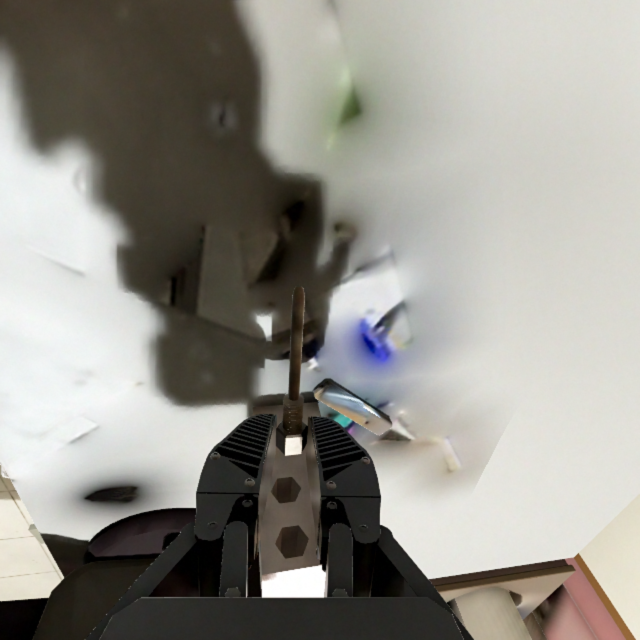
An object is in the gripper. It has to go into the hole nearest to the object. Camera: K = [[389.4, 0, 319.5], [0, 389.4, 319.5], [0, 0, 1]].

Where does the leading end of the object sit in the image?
(291, 445)
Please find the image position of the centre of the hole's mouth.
(286, 489)
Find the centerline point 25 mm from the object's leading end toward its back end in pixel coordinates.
(293, 407)
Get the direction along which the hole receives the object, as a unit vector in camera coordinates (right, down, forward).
[-0.08, 0.82, 0.57]
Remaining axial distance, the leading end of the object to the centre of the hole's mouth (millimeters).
34.6 mm
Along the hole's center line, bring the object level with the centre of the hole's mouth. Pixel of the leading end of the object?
(289, 484)
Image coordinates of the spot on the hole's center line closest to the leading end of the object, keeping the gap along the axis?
(288, 451)
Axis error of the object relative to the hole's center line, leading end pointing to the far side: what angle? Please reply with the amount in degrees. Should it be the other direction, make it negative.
-9
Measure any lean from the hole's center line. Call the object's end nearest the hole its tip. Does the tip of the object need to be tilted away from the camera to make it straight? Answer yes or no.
yes
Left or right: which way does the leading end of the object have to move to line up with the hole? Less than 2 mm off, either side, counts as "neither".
neither
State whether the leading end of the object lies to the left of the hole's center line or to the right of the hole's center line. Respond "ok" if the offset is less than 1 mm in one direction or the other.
right
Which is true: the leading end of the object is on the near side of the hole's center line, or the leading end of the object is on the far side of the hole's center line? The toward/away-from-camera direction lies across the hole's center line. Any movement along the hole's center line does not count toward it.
far side
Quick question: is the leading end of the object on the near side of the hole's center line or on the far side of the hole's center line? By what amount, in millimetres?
3.3 mm to the far side
